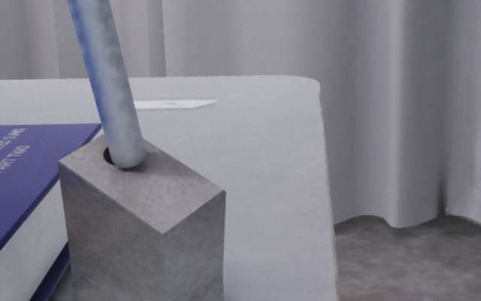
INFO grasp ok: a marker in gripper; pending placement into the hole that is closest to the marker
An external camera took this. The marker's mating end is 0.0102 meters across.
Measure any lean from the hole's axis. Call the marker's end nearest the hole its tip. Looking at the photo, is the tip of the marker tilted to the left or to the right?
To the right.
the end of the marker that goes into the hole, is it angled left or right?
right
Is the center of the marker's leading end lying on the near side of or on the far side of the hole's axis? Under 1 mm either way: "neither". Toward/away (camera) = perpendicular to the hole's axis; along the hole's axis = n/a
near side
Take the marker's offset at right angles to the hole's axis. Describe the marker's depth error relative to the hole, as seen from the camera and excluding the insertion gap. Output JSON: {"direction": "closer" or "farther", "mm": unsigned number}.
{"direction": "closer", "mm": 3.2}
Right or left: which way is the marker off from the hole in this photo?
It's off to the right.
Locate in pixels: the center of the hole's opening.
(122, 153)
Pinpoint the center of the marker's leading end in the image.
(129, 157)
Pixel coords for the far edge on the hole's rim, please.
(121, 142)
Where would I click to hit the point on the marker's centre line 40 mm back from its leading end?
(99, 45)
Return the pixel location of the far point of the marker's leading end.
(128, 146)
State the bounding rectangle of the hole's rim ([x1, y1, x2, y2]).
[103, 142, 140, 166]
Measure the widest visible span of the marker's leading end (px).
35 px
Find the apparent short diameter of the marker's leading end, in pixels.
22 px
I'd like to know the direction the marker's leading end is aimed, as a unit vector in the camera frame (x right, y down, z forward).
[0.11, 0.74, 0.66]
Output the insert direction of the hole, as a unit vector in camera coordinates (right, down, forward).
[-0.04, 0.77, 0.64]
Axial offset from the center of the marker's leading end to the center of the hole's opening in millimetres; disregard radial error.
1.2 mm
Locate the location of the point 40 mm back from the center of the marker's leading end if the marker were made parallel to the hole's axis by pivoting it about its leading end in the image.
(122, 42)
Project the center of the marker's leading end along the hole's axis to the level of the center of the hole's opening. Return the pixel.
(129, 160)
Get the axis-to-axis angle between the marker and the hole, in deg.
8°
